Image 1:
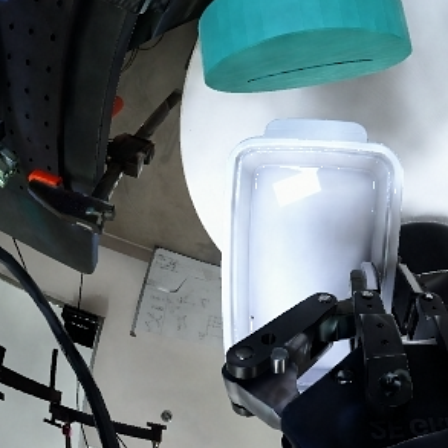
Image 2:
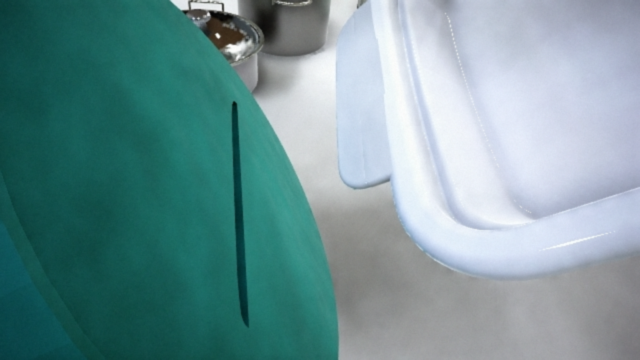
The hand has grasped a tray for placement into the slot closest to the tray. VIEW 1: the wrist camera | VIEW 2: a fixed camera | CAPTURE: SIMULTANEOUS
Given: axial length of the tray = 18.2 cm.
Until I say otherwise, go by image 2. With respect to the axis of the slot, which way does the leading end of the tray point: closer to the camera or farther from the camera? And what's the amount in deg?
farther, 18.7°
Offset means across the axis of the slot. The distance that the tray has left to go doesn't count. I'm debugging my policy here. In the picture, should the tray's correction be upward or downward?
Downward
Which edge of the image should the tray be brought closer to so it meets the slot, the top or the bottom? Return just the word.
bottom
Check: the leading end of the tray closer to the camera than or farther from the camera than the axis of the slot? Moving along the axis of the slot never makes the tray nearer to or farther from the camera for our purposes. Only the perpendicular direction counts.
closer
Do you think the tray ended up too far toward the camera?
Yes
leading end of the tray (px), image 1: (316, 119)
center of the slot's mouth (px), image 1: (308, 67)
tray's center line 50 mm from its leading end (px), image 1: (310, 206)
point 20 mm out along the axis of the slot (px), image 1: (314, 98)
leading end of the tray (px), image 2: (336, 100)
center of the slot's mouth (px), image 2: (237, 183)
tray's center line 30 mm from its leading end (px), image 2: (461, 21)
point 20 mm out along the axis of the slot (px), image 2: (304, 150)
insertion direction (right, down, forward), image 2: [-0.89, 0.42, 0.21]
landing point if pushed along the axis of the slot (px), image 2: (215, 162)
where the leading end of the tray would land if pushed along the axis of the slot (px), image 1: (307, 64)
